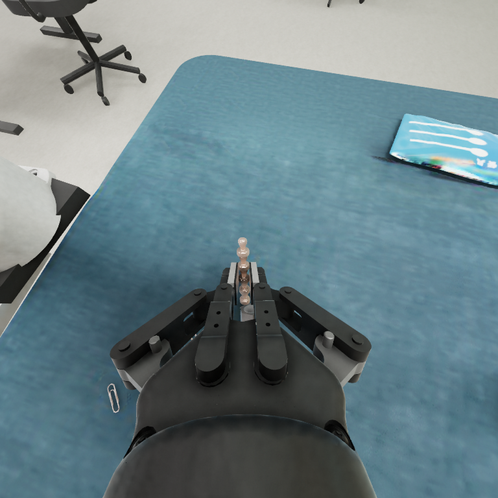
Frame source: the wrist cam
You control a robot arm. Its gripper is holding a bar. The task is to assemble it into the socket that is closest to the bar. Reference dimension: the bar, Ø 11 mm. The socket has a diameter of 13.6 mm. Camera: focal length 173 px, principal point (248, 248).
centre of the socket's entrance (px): (250, 308)
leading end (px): (244, 301)
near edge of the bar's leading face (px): (244, 305)
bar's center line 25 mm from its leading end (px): (244, 285)
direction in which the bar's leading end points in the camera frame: [0.01, 0.82, 0.57]
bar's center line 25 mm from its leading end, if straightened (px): (244, 279)
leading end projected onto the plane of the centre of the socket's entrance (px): (245, 306)

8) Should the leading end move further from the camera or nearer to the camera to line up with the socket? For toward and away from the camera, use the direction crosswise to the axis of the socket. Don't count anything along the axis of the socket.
nearer

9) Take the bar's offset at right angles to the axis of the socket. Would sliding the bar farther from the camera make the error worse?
Yes

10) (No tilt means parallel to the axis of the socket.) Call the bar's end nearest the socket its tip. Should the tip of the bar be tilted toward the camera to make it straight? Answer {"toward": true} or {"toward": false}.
{"toward": true}
